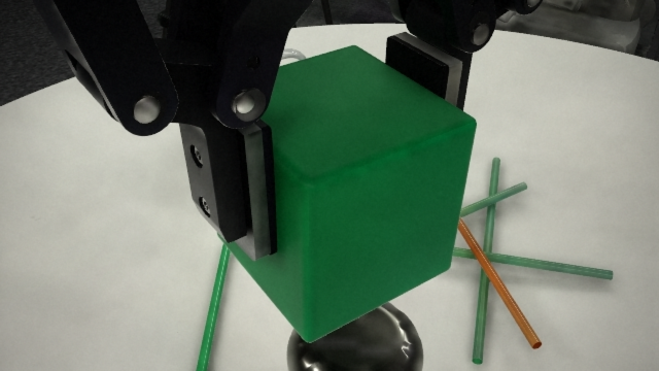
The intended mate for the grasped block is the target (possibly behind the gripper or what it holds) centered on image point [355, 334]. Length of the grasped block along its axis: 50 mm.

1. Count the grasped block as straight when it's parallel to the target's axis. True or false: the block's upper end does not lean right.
false

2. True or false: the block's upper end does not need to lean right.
true

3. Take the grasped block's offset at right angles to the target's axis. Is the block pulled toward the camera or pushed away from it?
pushed

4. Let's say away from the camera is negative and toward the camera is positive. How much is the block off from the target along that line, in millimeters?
-8.9 mm

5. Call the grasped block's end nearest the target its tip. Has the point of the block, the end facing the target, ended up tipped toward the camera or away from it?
Toward the camera

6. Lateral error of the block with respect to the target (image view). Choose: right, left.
Left

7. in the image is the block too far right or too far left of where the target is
too far left

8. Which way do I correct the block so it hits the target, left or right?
right
